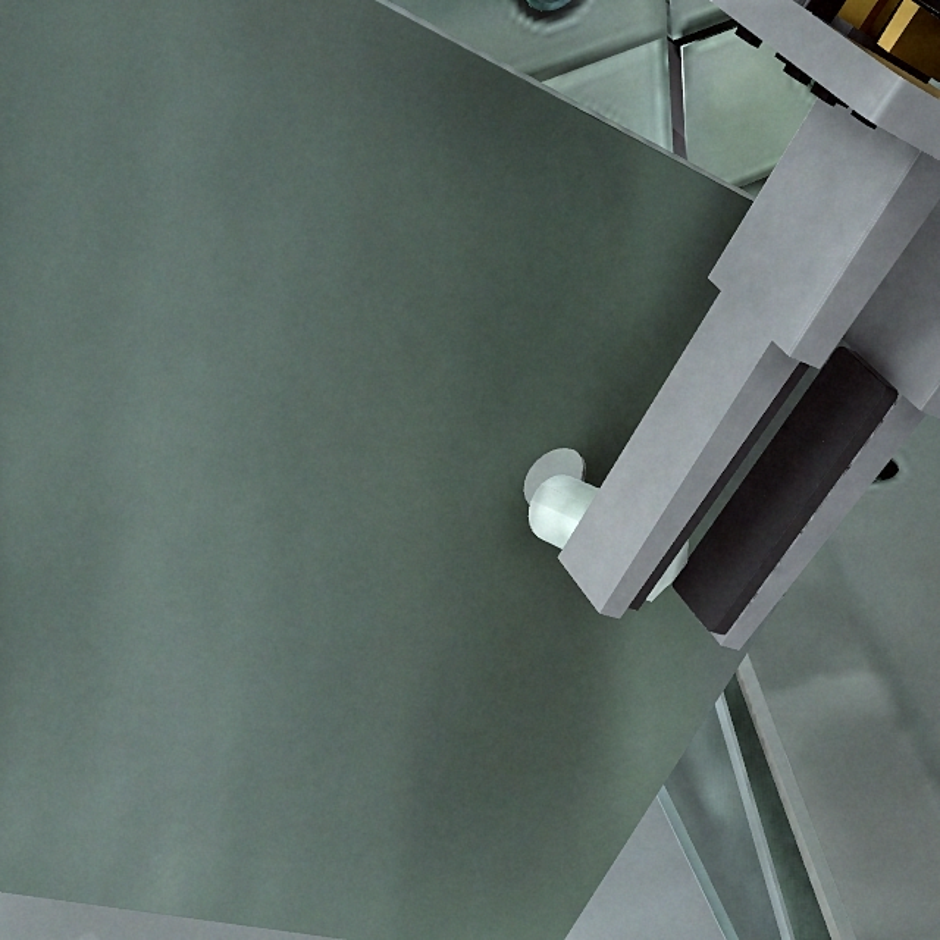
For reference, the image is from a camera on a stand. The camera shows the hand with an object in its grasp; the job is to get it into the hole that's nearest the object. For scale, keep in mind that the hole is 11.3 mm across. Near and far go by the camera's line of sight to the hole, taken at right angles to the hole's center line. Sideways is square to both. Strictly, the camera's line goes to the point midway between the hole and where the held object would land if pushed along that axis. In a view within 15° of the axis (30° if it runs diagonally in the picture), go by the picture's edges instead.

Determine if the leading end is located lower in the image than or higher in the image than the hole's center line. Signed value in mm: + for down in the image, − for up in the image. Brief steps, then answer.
Leading end at [554, 506], hole at [554, 479]
Gap along the axis ≈ 2.1 mm
Pushed straight in, it lands at [547, 500]
Its miss has a component of 20.0 px down in the image
Scale that way ≈ 6.28 px/mm
Offset = 20.0 / 6.28 = 3.2 mm
=> 3.2
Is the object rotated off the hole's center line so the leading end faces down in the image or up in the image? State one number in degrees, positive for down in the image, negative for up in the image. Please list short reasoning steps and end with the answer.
Leading end at [554, 506]
10 mm back along its center line: [592, 524]
If it were straight, that would be at [585, 538]
The difference has a component of 14.8 px up in the image
At about 6.46 px/mm, that's 14.8 / 6.46 = 2.3 mm
Its tail end leans asin(2.3 / 10) = 13° that way, so its leading end points down in the image
=> 13
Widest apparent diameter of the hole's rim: 72 px
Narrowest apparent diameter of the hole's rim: 52 px
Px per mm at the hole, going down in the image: 6.3
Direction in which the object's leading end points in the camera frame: [-0.56, -0.25, 0.79]
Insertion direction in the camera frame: [-0.46, -0.47, 0.75]
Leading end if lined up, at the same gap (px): [561, 485]
